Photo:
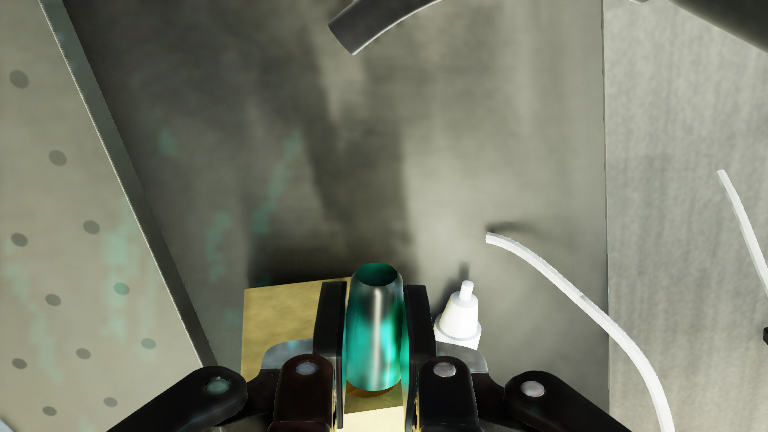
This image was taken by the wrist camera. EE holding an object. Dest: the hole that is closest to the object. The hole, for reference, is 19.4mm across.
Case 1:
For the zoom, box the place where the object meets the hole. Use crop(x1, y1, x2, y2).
crop(290, 242, 480, 432)
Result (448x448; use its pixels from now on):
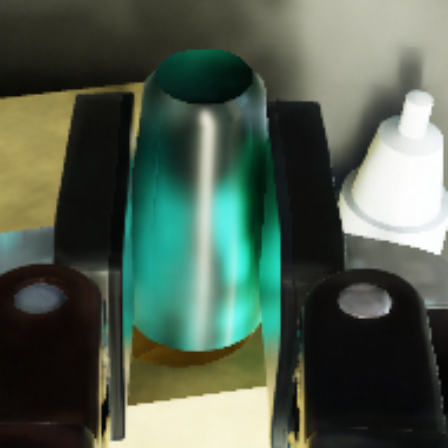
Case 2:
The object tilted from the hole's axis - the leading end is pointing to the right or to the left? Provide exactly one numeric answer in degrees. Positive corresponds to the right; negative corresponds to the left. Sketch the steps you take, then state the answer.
Leading end at [196, 298]
30 mm back along its center line: [197, 104]
If it were straight, that would be at [188, 103]
The difference has a component of 9.0 px to the right
At about 8.71 px/mm, that's 9.0 / 8.71 = 1.0 mm
Its back end leans asin(1.0 / 30) = 2° that way, so its leading end points to the left
Answer: -2
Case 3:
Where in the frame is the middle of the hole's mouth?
[183, 310]
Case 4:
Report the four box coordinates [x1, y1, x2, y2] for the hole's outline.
[105, 257, 260, 367]
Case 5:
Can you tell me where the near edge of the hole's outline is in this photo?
[185, 368]
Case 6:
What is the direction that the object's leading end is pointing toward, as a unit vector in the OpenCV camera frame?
[-0.01, 0.86, 0.51]
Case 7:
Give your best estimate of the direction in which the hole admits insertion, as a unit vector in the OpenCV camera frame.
[0.02, 0.87, 0.50]
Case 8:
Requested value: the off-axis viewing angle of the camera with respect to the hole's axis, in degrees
46 degrees
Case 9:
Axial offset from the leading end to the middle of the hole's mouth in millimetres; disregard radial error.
1.9 mm
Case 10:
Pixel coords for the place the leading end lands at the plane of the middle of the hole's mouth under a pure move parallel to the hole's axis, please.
[197, 309]
